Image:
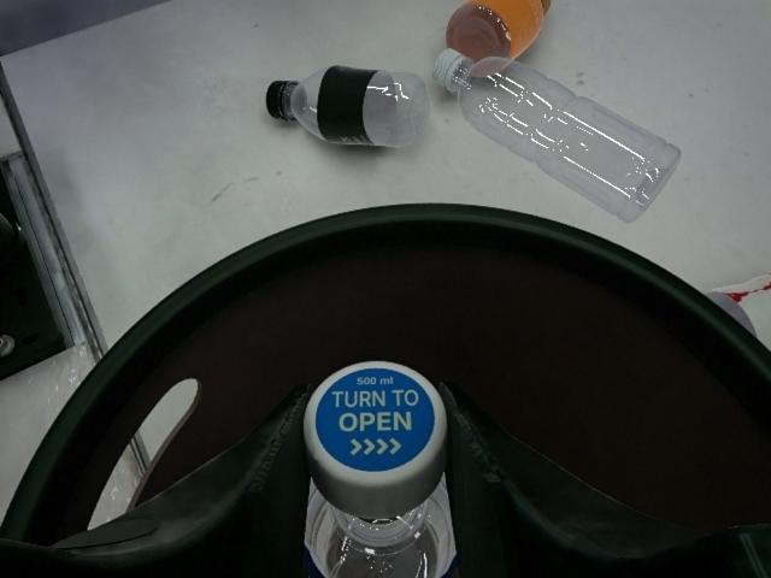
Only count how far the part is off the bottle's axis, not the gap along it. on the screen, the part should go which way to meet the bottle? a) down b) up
b
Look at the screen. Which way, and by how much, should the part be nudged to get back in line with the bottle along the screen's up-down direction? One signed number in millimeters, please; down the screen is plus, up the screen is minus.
-2.2 mm
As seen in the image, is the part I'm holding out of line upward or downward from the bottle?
downward
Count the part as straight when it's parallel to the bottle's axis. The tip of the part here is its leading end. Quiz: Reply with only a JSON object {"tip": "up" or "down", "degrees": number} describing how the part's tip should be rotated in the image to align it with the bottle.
{"tip": "up", "degrees": 14}
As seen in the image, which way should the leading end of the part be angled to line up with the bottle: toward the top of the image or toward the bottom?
top
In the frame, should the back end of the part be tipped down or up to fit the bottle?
down
